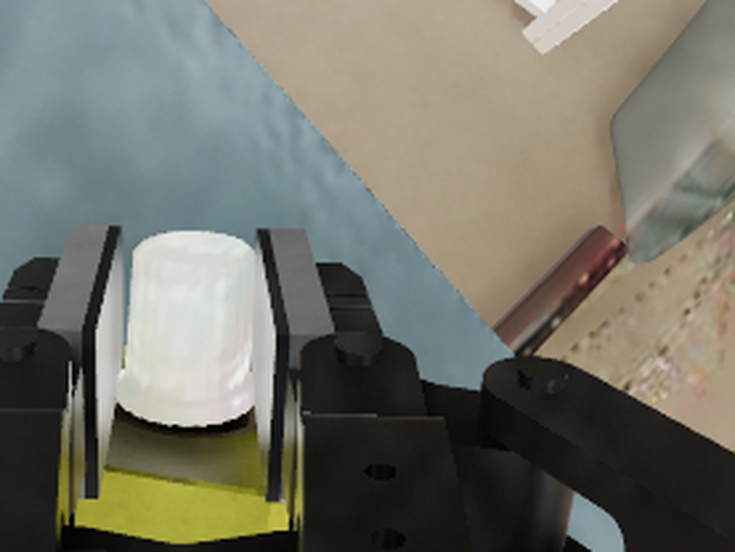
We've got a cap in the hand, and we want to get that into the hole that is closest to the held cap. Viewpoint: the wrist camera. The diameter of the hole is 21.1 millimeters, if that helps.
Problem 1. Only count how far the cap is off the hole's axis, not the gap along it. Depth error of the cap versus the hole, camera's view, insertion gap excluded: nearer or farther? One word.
nearer

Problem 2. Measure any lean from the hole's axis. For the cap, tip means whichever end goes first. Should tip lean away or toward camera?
toward

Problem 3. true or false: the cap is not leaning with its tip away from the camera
false

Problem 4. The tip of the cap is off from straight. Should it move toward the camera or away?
toward

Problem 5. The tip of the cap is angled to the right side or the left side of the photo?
It is angled to the right side.

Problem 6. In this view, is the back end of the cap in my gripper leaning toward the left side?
Yes

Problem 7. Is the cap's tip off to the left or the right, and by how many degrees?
The right, 5°
